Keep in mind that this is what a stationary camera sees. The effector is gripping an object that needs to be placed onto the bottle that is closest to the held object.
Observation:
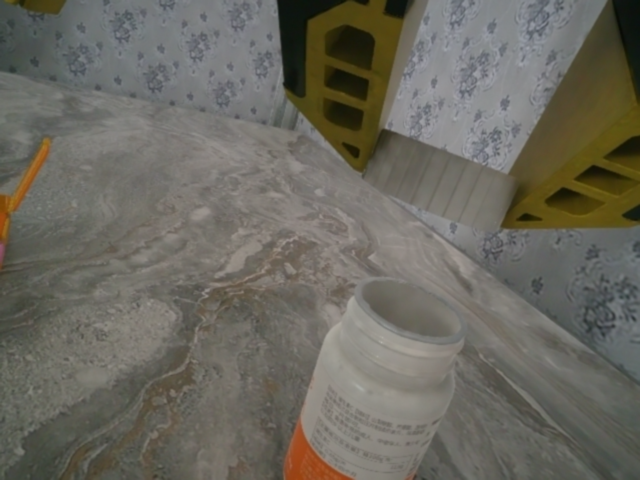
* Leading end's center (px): (427, 202)
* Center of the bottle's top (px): (410, 305)
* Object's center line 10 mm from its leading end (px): (441, 170)
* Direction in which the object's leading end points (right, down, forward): [-0.34, 0.90, 0.26]
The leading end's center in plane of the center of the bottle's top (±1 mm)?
No
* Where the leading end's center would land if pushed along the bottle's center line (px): (393, 293)
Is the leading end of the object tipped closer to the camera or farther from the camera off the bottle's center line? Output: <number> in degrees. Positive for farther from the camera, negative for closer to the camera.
-7
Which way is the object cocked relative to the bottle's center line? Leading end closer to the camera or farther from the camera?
Closer
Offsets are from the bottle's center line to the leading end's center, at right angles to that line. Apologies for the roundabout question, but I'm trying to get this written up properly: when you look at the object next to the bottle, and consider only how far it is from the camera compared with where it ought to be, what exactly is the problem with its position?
It's too far from the camera
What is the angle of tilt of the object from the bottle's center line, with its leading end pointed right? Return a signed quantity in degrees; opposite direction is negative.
-3
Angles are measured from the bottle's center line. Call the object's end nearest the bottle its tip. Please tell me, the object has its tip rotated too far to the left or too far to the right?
Too far to the left.
